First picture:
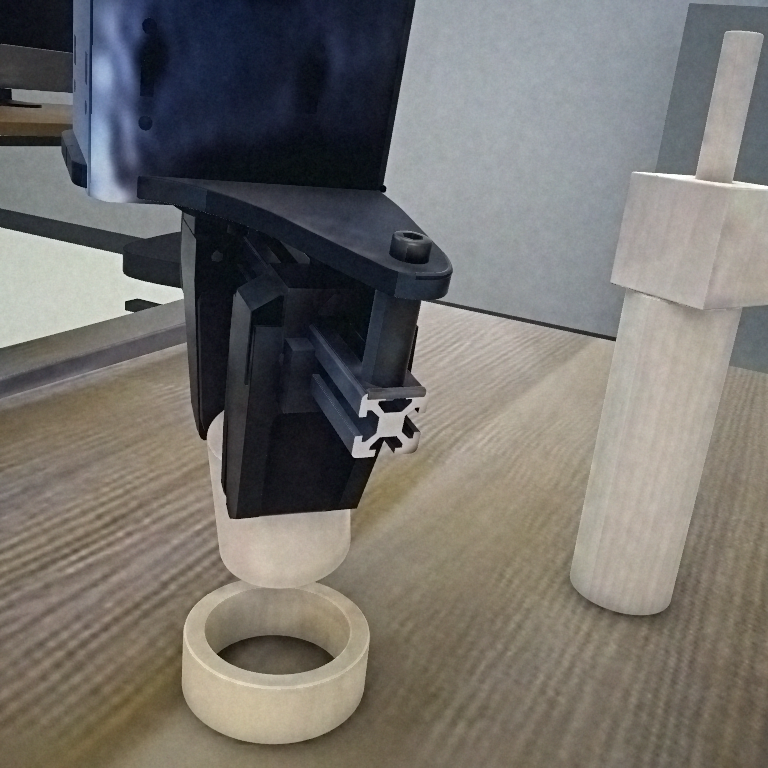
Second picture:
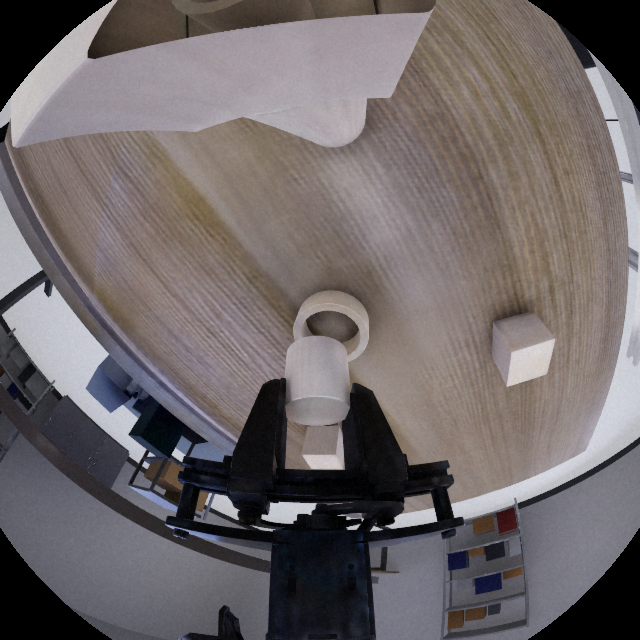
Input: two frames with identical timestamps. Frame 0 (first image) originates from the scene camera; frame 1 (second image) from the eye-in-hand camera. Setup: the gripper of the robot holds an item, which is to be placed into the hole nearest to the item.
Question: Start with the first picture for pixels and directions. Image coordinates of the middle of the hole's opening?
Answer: [278, 625]
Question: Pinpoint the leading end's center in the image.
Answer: [285, 541]
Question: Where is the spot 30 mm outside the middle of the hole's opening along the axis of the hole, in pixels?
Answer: [287, 507]
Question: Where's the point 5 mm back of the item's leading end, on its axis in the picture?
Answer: [284, 524]
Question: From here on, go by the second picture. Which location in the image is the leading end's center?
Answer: [316, 355]
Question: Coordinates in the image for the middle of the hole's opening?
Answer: [330, 336]
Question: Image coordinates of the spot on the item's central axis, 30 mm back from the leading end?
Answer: [317, 411]
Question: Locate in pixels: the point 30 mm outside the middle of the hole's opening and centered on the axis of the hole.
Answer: [322, 376]
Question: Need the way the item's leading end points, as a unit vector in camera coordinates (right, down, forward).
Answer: [-0.01, -0.70, 0.72]
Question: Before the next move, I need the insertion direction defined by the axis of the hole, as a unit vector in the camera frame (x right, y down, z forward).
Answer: [0.14, -0.55, 0.82]
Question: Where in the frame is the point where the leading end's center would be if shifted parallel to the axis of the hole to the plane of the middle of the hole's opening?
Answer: [322, 332]
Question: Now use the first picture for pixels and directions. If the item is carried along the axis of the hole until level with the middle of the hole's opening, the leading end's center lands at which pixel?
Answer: [280, 612]
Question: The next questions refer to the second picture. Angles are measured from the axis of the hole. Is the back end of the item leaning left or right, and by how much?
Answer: Right, 10°
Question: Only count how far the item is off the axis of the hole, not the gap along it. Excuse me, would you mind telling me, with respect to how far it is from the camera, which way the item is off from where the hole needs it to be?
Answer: Too near the camera
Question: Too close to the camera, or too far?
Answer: Too close.
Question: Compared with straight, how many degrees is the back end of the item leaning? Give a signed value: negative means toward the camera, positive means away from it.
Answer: +9°
